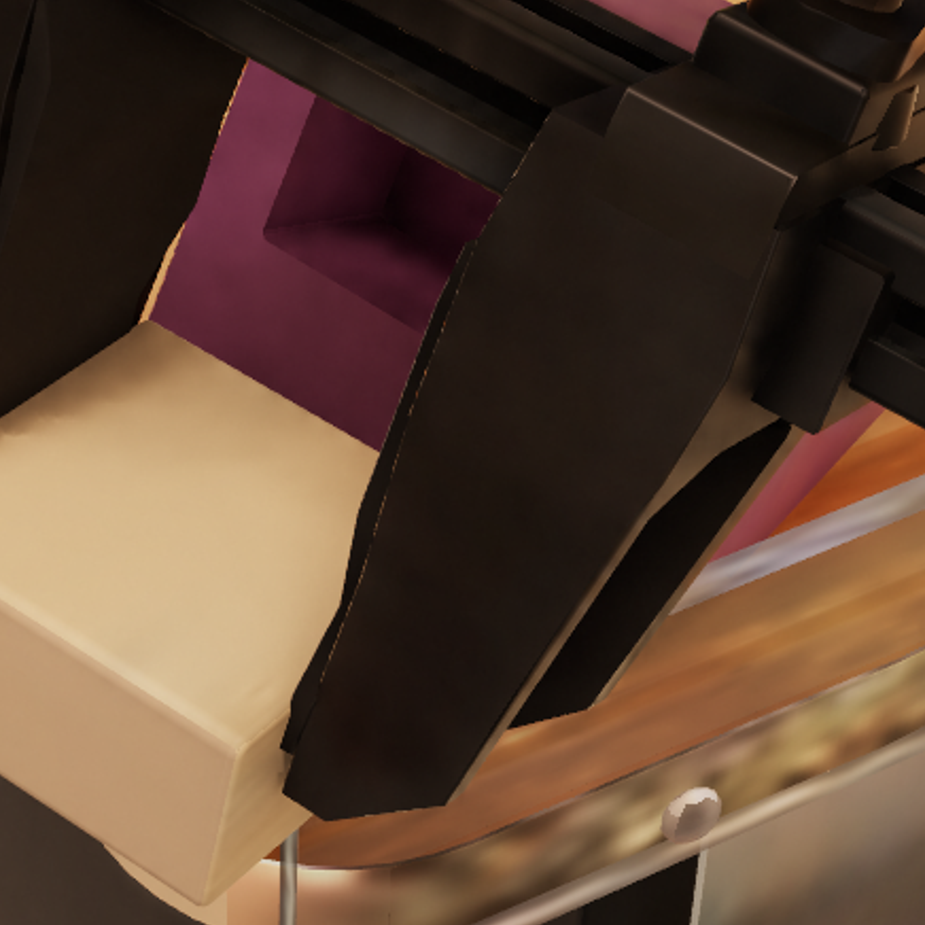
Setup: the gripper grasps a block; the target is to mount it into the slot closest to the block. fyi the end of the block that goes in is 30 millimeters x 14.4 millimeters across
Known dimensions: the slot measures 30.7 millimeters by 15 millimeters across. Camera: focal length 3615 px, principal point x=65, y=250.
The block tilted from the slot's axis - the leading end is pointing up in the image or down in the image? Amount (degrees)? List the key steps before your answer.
Leading end at x=307, y=495
30 mm back along its center line: x=33, y=701
If it were straight, that would be at x=46, y=566
The difference has a component of 131.5 px down in the image
At about 16.3 px/mm, that's 131.5 / 16.3 = 8.1 mm
Its tail end leans asin(8.1 / 30) = 16° that way, so its leading end points up in the image
Final answer: 16 degrees up
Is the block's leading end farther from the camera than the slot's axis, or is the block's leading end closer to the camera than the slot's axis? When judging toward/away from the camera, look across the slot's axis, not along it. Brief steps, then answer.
Leading end at x=307, y=495, slot at x=448, y=243
Gap along the axis ≈ 34.3 mm
Pushed straight in, it lands at x=547, y=430
Its miss has a component of 55.4 px closer to the camera
Scale that way ≈ 11.5 px/mm
Offset = 55.4 / 11.5 = 4.8 mm
Final answer: closer
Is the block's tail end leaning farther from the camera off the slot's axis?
yes
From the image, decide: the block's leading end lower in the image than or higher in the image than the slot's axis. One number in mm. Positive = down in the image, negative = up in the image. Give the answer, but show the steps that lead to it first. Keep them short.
Leading end at x=307, y=495, slot at x=448, y=243
Gap along the axis ≈ 34.3 mm
Pushed straight in, it lands at x=547, y=430
Its miss has a component of 204.4 px down in the image
Scale that way ≈ 13.18 px/mm
Offset = 204.4 / 13.18 = 15.5 mm
Final answer: 15.5
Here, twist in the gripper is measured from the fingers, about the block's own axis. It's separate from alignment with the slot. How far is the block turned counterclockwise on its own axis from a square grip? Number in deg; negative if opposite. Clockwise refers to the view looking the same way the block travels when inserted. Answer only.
1
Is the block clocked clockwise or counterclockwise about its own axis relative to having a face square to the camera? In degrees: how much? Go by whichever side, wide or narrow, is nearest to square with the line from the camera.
30 degrees counterclockwise
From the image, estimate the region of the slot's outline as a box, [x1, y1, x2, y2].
[260, 66, 650, 425]
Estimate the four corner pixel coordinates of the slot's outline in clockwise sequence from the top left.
x=327, y=66, x=650, y=249, x=573, y=425, x=260, y=236
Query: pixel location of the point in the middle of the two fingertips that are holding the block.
x=168, y=595
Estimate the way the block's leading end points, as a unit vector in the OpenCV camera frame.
[0.61, -0.38, 0.69]
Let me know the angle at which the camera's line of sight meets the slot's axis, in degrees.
30
